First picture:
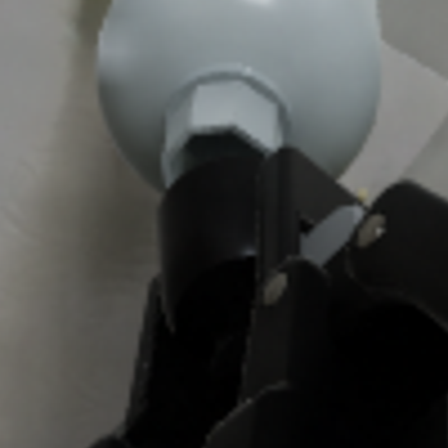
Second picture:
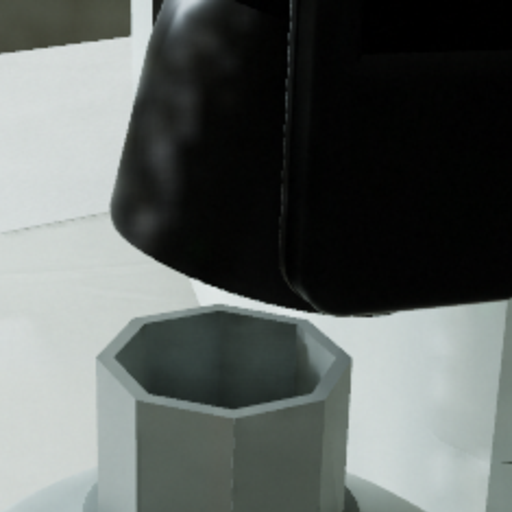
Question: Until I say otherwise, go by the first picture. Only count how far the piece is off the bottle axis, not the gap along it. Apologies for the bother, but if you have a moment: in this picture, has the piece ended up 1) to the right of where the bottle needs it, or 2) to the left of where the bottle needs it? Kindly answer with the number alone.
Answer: 1

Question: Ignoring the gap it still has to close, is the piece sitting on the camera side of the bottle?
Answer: No

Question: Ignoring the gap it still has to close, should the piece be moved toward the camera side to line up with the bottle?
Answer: Yes

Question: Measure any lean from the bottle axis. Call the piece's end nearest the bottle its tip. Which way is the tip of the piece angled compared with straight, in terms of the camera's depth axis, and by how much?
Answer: Toward the camera, 6°

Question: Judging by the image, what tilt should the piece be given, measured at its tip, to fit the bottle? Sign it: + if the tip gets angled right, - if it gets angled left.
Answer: 14°

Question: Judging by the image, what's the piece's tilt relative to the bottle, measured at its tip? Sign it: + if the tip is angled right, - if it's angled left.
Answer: -14°

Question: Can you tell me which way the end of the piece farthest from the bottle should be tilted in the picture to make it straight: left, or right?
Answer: Left
